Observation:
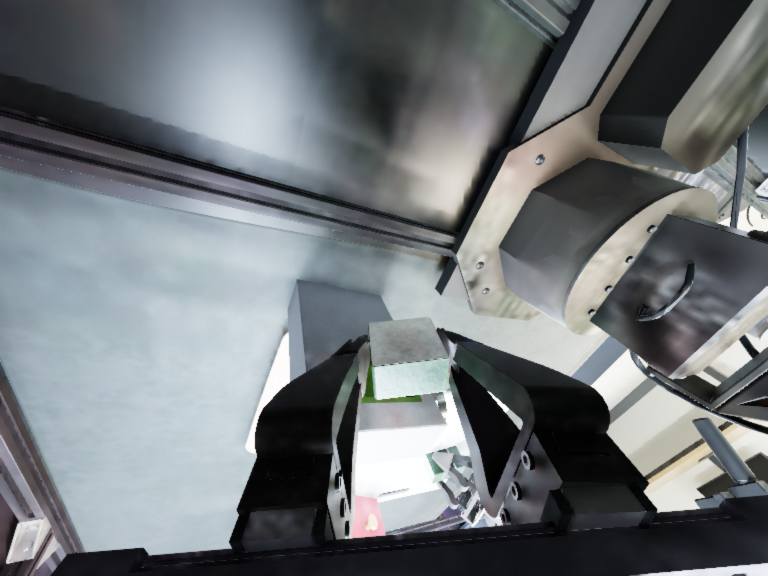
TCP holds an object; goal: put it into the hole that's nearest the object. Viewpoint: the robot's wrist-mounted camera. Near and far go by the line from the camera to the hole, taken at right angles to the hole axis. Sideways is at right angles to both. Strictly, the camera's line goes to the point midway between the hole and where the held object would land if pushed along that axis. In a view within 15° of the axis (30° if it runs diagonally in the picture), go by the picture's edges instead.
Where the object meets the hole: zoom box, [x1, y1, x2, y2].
[320, 240, 580, 500]
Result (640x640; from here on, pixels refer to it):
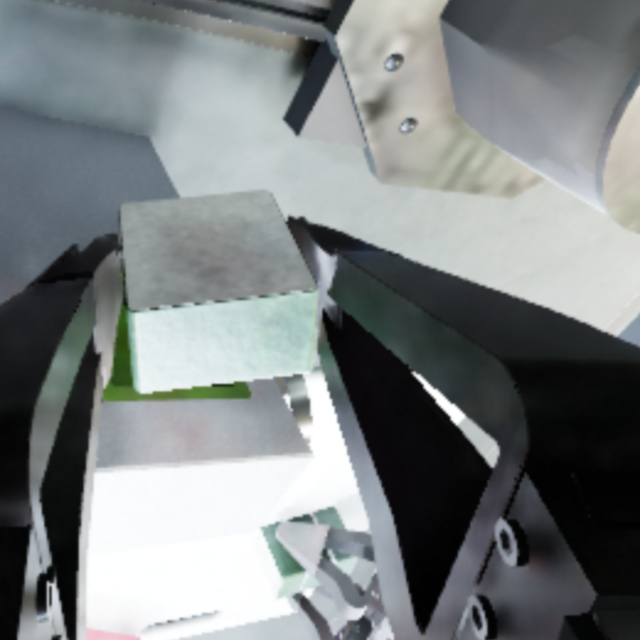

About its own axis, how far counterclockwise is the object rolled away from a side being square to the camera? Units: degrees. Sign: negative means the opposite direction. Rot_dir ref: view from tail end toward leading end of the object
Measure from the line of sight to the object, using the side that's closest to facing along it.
9

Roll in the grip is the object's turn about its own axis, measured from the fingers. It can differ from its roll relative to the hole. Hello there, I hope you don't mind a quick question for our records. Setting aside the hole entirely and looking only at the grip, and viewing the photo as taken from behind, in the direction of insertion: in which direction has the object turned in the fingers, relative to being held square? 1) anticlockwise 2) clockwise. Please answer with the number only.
1

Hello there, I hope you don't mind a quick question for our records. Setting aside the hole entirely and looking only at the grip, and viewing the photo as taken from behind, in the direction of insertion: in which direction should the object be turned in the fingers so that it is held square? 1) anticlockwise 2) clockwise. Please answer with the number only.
2

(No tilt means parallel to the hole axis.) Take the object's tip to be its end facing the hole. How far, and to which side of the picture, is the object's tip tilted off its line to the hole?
26° to the right

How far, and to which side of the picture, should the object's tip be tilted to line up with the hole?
26° to the left

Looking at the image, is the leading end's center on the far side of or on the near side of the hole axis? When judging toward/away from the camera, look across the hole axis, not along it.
Near side

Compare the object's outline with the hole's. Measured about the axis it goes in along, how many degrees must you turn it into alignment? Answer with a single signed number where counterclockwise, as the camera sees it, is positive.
+14 degrees

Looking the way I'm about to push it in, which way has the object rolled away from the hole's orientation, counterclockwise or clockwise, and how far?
Clockwise, 14°.

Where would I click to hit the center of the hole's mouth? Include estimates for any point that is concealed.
(154, 326)

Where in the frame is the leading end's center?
(209, 320)

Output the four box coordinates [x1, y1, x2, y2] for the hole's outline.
[77, 270, 236, 387]

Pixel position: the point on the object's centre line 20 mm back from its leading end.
(207, 246)

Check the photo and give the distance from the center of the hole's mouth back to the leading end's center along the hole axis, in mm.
29.5 mm

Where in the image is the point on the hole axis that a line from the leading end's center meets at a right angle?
(200, 247)

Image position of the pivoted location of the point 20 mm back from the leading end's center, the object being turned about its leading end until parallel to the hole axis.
(250, 254)
